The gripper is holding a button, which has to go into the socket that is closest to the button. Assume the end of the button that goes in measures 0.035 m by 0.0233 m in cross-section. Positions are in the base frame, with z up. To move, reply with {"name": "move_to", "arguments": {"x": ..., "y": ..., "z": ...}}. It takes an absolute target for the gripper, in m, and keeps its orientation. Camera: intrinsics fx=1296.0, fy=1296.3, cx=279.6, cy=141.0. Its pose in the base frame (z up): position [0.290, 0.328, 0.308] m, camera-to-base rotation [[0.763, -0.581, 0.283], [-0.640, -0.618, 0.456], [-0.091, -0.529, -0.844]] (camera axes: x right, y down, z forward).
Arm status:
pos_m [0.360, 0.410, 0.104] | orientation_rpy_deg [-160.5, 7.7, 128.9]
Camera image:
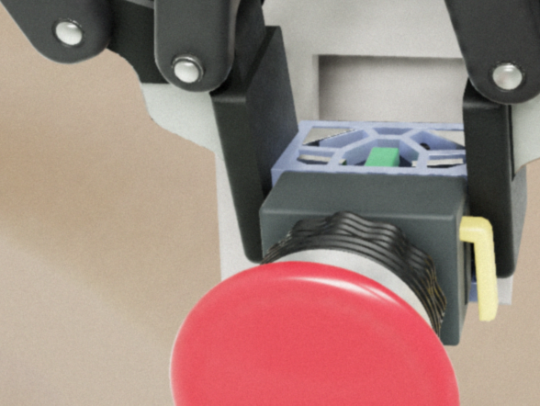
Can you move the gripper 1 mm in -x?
{"name": "move_to", "arguments": {"x": 0.359, "y": 0.410, "z": 0.104}}
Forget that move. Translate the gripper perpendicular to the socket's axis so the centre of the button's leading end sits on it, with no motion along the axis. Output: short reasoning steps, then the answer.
Now at [0.360, 0.410, 0.104]
Move by [-0.003, 0.000, -0.003]
x: 0.360 - 0.003 = 0.357
y: 0.410 + 0.000 = 0.410
z: 0.104 - 0.003 = 0.101
=> {"name": "move_to", "arguments": {"x": 0.357, "y": 0.410, "z": 0.101}}
